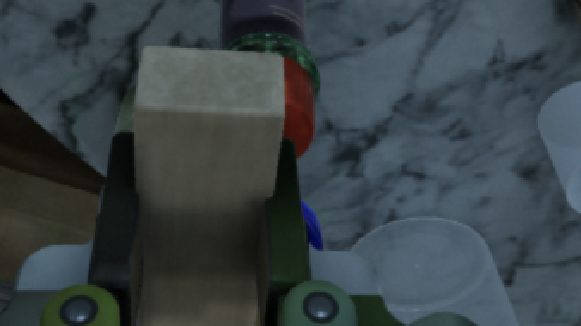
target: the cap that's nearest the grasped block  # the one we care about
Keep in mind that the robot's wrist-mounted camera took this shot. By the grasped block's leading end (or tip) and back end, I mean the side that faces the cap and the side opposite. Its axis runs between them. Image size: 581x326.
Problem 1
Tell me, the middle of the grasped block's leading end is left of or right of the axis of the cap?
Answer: Left
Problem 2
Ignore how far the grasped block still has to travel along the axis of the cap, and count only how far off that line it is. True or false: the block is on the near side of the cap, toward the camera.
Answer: True
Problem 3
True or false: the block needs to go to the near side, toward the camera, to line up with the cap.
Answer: False
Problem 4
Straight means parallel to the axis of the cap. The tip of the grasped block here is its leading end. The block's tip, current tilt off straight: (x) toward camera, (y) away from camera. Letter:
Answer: x
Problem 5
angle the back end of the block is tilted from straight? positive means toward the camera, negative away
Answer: -5°
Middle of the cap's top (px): (266, 134)
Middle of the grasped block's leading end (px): (205, 179)
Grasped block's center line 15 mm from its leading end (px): (203, 241)
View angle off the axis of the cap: 43°
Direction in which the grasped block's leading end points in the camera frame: [-0.01, -0.67, 0.75]
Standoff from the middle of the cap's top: 22.2 mm
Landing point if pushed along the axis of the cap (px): (209, 108)
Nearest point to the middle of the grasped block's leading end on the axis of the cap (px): (267, 206)
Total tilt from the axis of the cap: 5°
